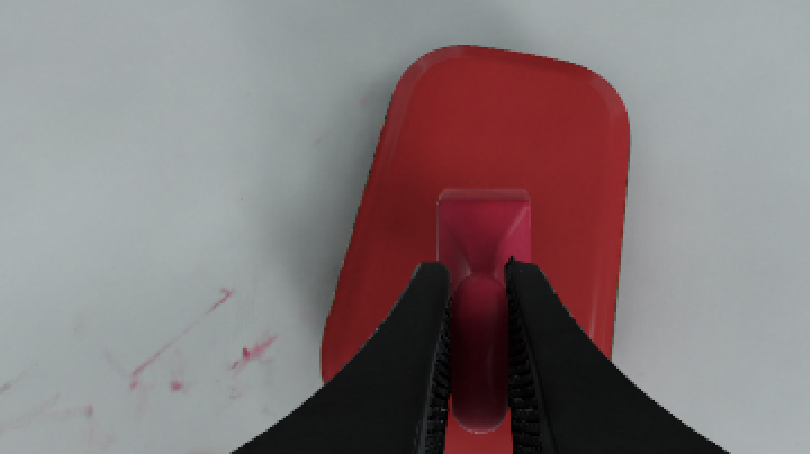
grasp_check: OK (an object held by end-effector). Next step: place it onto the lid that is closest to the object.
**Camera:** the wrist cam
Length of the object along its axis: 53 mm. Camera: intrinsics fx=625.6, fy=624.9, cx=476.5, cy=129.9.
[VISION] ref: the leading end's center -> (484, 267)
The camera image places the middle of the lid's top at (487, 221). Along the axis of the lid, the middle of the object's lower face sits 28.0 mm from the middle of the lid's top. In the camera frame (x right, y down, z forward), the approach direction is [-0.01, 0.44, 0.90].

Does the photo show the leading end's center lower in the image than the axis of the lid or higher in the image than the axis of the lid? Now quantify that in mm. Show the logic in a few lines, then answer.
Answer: Leading end at (484, 267), lid at (487, 221)
Gap along the axis ≈ 28.0 mm
Pushed straight on, it lands at (482, 290)
Its miss has a component of 68.6 px down in the image
Scale that way ≈ 3.27 px/mm
Offset = 68.6 / 3.27 = 21.0 mm
So: Lower, 21.0 mm
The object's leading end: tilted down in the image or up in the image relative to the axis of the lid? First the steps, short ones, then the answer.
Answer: Leading end at (484, 267)
50 mm back along its center line: (479, 359)
If it were straight, that would be at (491, 200)
The difference has a component of 149.2 px down in the image
At about 5.64 px/mm, that's 149.2 / 5.64 = 26.5 mm
Its top leans asin(26.5 / 50) = 32° that way, so its leading end points up in the image
So: Up
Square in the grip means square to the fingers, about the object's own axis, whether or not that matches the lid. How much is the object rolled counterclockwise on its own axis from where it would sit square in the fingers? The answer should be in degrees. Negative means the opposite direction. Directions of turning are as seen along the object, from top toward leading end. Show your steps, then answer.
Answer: Across its leading end, its midline runs from (443, 266) to (527, 267)
Square in the fingers, that would run from (443, 266) to (527, 268)
So it's rolled about 1° counterclockwise
So: 1
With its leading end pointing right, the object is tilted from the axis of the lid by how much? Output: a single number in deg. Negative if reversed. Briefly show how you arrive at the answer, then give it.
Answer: Leading end at (484, 267)
50 mm back along its center line: (479, 359)
If it were straight, that would be at (491, 200)
The difference has a component of 11.3 px left
At about 5.63 px/mm, that's 11.3 / 5.63 = 2.0 mm
Its top leans asin(2.0 / 50) = 2° that way, so its leading end points right
So: 2
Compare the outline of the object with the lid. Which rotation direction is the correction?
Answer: Clockwise
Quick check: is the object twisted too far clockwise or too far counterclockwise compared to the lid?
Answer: counterclockwise
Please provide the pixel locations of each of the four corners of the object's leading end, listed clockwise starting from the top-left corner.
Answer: (442, 187), (527, 187), (526, 345), (443, 344)
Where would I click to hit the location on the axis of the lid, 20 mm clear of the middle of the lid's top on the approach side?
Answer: (489, 199)
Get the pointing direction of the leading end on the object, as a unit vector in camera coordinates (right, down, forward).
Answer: [0.03, -0.10, 0.99]
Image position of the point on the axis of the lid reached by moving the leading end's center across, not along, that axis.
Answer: (490, 189)
